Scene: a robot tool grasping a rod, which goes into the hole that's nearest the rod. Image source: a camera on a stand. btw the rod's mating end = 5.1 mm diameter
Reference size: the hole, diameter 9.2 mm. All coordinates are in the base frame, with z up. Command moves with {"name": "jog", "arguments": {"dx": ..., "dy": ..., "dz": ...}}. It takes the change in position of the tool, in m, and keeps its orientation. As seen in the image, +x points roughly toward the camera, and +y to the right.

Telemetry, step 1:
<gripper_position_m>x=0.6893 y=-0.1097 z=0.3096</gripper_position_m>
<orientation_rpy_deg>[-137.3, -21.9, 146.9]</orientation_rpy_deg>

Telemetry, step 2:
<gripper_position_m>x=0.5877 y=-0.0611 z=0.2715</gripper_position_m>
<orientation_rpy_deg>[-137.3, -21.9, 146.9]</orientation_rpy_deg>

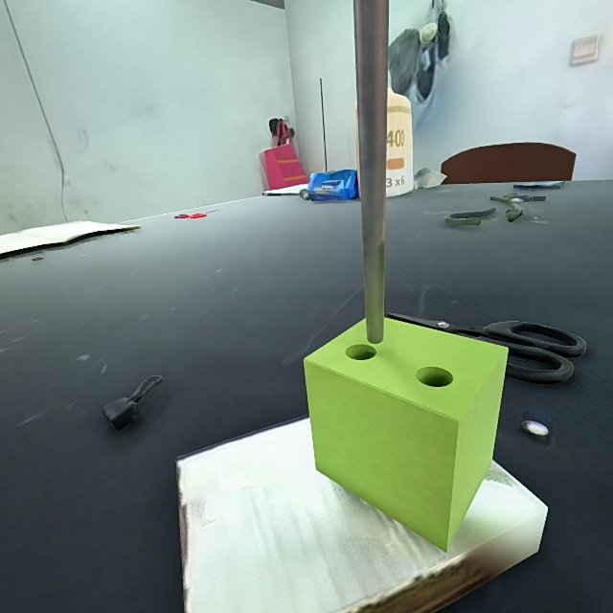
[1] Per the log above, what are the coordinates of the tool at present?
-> x=0.5877 y=-0.0611 z=0.2715

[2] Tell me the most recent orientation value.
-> [-137.3, -21.9, 146.9]

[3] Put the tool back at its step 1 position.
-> {"name": "jog", "arguments": {"dx": 0.1016, "dy": -0.0486, "dz": 0.0381}}

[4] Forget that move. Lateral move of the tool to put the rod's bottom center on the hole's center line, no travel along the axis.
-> {"name": "jog", "arguments": {"dx": 0.0025, "dy": -0.0047, "dz": 0.0000}}
